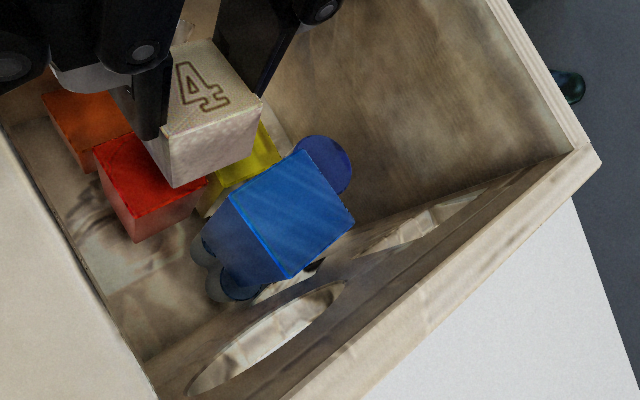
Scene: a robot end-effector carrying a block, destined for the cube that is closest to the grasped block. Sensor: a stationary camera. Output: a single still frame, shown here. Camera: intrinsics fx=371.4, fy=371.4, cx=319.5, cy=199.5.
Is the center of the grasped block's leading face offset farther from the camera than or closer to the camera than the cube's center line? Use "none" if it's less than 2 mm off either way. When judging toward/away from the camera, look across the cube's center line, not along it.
Farther

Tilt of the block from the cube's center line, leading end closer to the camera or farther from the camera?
Closer

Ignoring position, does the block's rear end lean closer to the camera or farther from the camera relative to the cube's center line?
Farther

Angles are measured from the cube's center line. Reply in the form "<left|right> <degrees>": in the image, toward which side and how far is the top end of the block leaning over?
left 9

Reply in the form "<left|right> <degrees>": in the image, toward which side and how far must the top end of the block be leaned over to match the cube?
right 9

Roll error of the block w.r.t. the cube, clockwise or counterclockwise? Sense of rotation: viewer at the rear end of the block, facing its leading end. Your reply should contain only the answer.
Clockwise

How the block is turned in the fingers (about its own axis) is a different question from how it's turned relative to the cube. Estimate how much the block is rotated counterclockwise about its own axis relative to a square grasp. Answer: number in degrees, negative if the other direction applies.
-1

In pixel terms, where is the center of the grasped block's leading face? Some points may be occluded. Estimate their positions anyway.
[192, 139]

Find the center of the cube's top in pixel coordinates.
[153, 165]

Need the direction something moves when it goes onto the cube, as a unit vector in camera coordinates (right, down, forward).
[-0.43, 0.26, 0.87]

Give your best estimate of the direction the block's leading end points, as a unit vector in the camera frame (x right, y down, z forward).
[-0.29, 0.45, 0.84]

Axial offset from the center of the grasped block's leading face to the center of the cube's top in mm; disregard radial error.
12.2 mm

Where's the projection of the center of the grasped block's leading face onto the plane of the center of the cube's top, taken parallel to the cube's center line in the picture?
[188, 152]

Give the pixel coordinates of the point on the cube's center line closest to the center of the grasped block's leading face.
[154, 153]

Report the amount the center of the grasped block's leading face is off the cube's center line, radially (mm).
13.0
